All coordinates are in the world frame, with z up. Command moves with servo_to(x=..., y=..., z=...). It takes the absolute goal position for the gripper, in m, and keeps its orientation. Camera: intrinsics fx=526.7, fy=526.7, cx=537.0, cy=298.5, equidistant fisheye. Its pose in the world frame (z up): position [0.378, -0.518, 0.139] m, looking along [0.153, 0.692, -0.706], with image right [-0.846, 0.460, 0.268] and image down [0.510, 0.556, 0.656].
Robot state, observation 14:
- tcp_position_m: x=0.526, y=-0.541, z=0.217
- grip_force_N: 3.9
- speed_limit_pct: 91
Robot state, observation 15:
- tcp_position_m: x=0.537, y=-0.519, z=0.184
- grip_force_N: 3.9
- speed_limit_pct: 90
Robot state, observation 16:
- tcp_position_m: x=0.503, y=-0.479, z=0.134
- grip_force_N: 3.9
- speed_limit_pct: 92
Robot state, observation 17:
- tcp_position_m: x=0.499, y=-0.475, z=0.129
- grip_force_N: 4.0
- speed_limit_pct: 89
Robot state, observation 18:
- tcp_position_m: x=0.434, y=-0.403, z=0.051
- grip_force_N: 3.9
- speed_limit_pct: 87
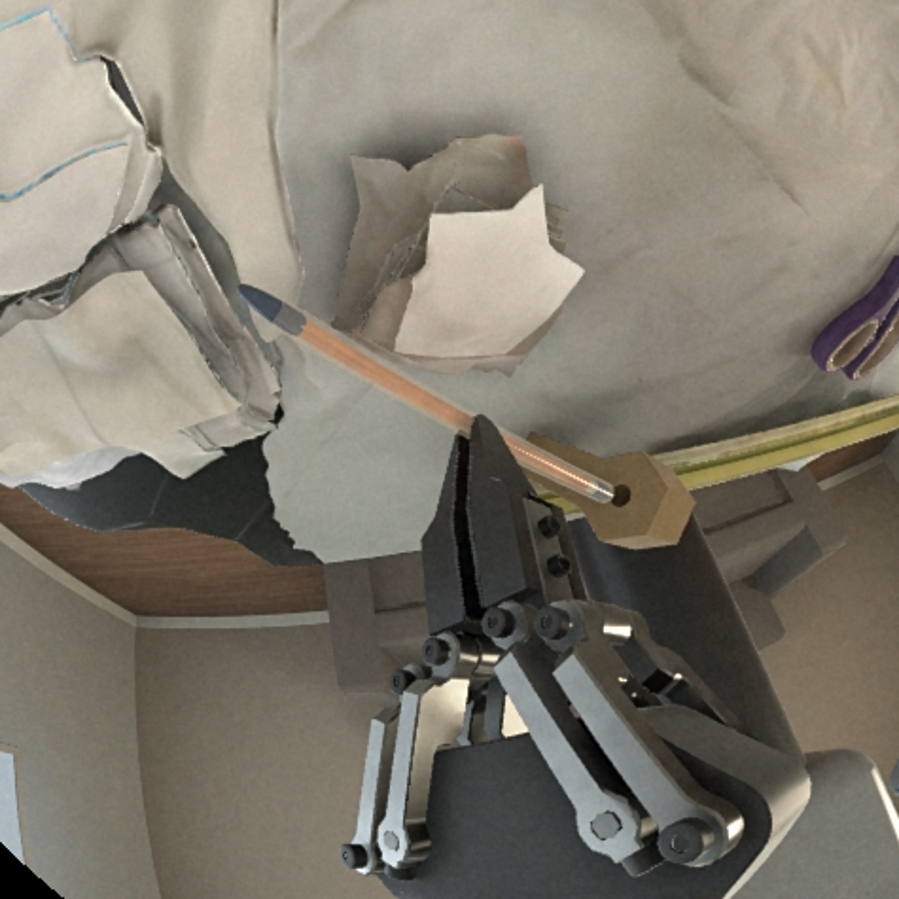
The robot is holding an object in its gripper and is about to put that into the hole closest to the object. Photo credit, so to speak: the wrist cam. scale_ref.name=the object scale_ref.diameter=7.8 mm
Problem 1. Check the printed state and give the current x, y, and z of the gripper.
x=0.434, y=-0.403, z=0.051
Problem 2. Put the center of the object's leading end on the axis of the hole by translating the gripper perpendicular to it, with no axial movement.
servo_to(x=0.439, y=-0.402, z=0.043)
